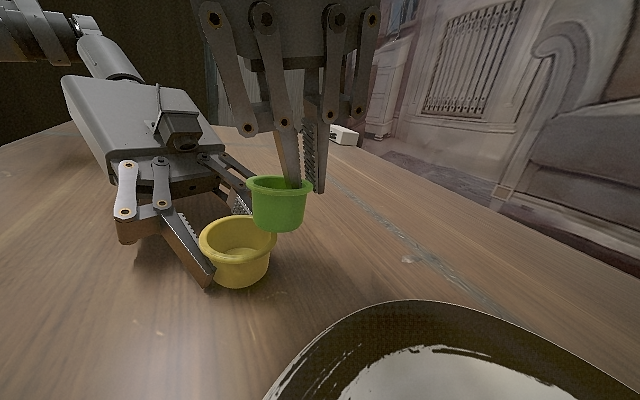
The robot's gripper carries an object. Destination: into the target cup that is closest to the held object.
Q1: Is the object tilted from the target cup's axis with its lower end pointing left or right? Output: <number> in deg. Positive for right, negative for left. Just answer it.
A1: +1
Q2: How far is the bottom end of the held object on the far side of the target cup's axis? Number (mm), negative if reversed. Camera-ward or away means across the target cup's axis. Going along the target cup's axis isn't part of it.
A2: +9
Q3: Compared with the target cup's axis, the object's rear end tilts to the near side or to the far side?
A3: far side
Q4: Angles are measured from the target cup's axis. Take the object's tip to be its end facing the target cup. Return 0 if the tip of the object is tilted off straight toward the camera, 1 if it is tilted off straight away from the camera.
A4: 0
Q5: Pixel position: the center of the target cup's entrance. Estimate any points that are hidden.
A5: (240, 233)
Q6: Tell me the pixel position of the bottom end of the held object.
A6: (278, 222)
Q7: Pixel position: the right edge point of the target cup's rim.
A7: (271, 233)
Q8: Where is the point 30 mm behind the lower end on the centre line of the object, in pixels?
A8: (280, 187)
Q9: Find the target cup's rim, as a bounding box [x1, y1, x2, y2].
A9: [206, 217, 271, 254]
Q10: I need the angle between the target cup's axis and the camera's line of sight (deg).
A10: 53°
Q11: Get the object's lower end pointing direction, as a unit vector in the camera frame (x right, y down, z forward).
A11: [-0.11, 0.95, 0.30]
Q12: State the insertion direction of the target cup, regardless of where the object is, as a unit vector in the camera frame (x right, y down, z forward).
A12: [-0.17, 0.88, 0.44]
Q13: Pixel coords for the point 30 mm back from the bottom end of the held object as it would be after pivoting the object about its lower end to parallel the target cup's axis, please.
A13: (281, 189)
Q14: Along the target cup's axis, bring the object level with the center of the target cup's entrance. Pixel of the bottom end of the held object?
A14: (277, 227)
